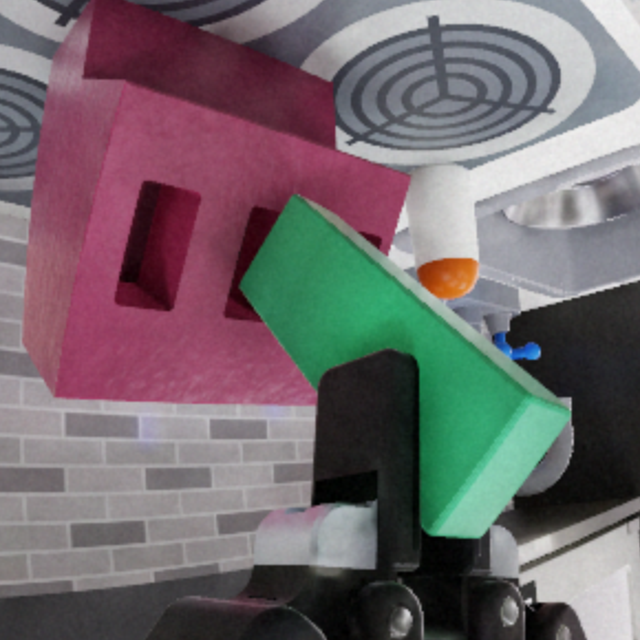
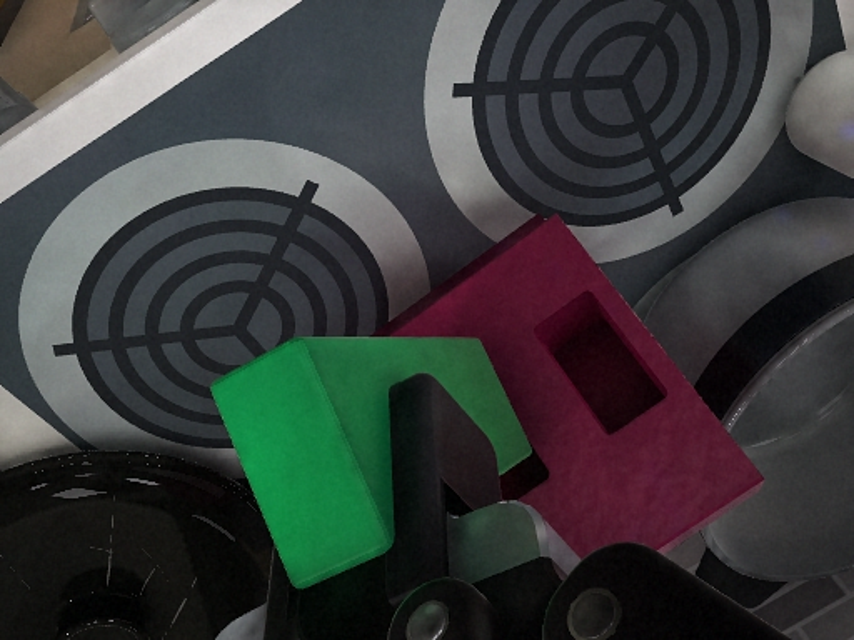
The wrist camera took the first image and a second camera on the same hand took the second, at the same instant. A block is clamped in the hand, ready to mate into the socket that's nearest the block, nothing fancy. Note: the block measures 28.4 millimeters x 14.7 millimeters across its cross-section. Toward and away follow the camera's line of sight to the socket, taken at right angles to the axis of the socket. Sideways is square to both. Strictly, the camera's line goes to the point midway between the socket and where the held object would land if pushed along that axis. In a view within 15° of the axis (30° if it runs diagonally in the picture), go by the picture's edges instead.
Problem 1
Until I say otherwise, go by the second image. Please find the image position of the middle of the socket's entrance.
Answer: (485, 440)
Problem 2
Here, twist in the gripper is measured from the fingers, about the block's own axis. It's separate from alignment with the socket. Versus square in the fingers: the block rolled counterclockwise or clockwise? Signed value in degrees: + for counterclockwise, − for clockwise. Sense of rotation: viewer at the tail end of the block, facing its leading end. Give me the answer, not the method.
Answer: -1
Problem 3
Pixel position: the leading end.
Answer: (477, 407)
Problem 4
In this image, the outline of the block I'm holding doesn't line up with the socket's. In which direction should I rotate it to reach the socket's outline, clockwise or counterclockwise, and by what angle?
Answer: Counterclockwise, 11°.
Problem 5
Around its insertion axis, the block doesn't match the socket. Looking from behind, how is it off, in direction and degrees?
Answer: Clockwise by 11°
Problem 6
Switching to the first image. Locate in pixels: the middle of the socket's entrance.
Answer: (262, 266)
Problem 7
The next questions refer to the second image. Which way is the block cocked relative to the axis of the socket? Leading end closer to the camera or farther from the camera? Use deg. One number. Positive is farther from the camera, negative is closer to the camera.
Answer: 7
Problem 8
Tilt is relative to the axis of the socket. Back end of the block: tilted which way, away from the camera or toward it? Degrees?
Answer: Toward the camera, 7°
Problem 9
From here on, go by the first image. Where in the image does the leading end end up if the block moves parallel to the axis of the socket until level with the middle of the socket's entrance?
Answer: (278, 245)
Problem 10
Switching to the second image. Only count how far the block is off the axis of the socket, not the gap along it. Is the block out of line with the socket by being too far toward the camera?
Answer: No
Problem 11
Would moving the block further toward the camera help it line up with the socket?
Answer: Yes
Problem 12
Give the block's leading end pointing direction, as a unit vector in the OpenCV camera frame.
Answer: [0.31, 0.02, 0.95]
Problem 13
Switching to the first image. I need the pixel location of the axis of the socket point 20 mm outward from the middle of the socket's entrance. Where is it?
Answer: (306, 288)
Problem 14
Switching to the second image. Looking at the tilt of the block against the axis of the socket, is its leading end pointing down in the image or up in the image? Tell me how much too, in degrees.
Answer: up, 12°
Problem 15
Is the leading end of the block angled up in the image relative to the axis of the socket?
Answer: yes
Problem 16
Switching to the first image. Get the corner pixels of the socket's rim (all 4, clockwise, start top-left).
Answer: (252, 204), (302, 216), (272, 323), (222, 317)
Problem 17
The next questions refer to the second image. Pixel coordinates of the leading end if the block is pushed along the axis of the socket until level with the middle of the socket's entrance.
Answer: (482, 409)
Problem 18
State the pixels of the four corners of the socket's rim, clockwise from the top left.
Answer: (423, 406), (479, 366), (552, 475), (491, 517)
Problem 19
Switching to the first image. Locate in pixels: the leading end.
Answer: (285, 249)
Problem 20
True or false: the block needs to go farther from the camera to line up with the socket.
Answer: False
